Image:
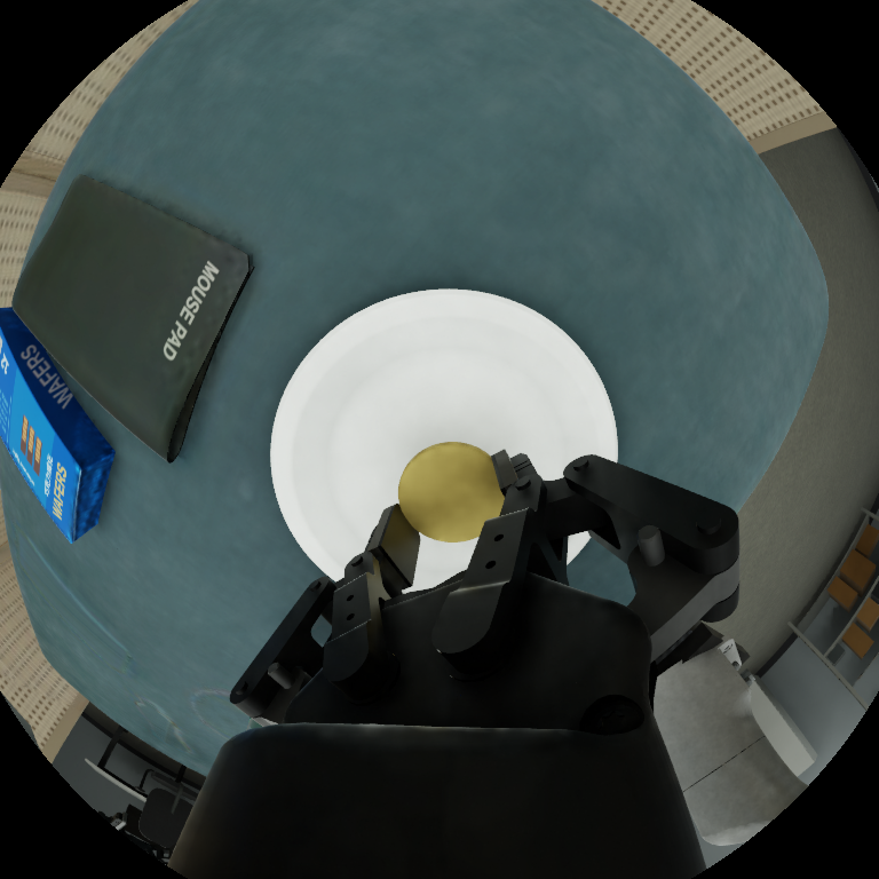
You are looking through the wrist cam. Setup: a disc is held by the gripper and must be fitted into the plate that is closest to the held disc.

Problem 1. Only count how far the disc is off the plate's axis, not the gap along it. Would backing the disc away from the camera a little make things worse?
No

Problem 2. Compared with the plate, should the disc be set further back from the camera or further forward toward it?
Further back

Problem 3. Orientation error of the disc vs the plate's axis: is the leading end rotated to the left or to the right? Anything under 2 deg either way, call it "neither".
Right

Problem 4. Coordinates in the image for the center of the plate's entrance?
[450, 483]

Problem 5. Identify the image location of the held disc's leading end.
[452, 491]

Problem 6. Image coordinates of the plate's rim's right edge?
[600, 450]

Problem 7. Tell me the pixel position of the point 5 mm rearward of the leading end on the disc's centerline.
[452, 496]

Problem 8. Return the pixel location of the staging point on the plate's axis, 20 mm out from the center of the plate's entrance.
[454, 500]

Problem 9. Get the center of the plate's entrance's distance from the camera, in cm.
18.9 cm

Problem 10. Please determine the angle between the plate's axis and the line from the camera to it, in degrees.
24

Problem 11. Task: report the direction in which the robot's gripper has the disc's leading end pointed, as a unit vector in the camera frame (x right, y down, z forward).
[0.05, -0.30, 0.95]

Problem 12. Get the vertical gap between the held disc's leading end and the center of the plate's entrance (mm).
28.3

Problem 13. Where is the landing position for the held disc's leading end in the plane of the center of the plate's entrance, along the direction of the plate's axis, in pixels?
[448, 469]
